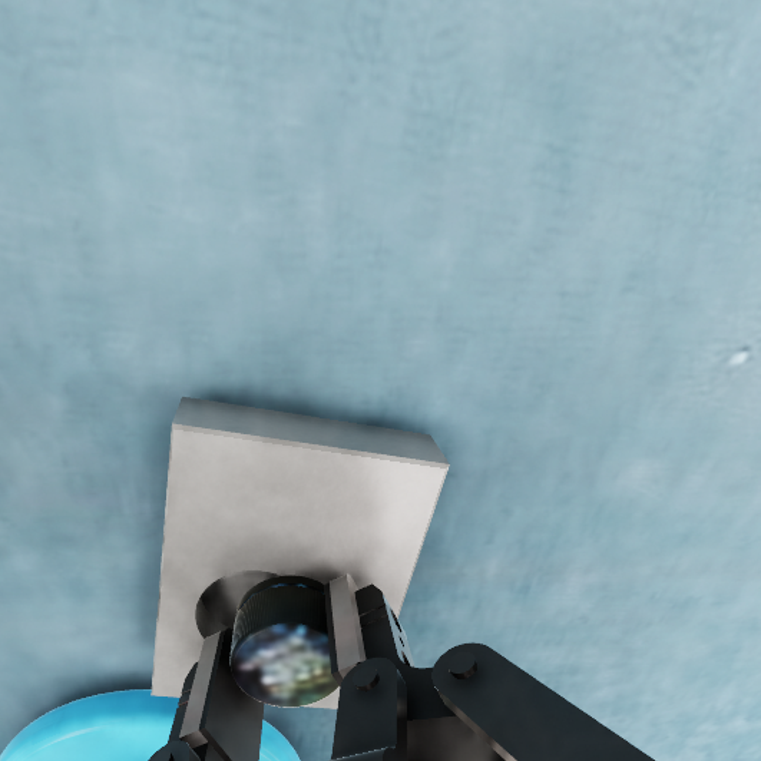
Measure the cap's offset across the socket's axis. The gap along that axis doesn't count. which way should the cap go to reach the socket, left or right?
left

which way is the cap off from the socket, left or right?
right
